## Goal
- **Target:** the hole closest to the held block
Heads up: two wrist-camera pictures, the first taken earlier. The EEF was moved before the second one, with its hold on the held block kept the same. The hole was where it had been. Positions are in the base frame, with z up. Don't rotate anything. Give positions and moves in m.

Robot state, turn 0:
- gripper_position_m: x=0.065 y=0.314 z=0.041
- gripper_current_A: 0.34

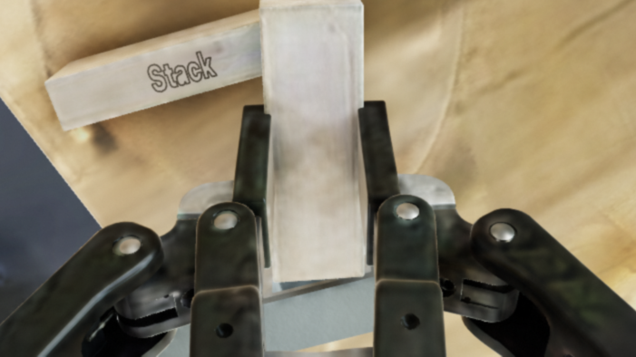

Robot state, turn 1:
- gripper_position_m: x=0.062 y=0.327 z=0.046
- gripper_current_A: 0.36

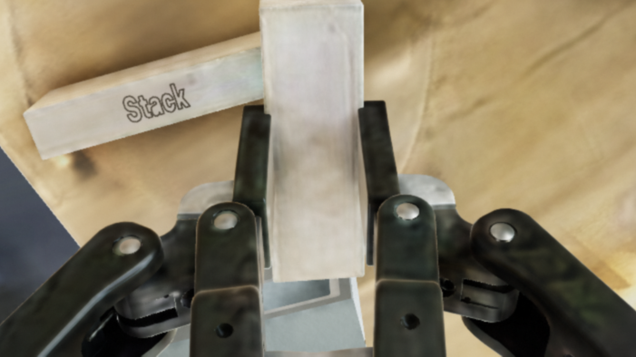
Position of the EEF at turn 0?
x=0.065 y=0.314 z=0.041
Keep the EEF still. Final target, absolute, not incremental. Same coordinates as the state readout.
x=0.062 y=0.327 z=0.046
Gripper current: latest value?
0.36 A
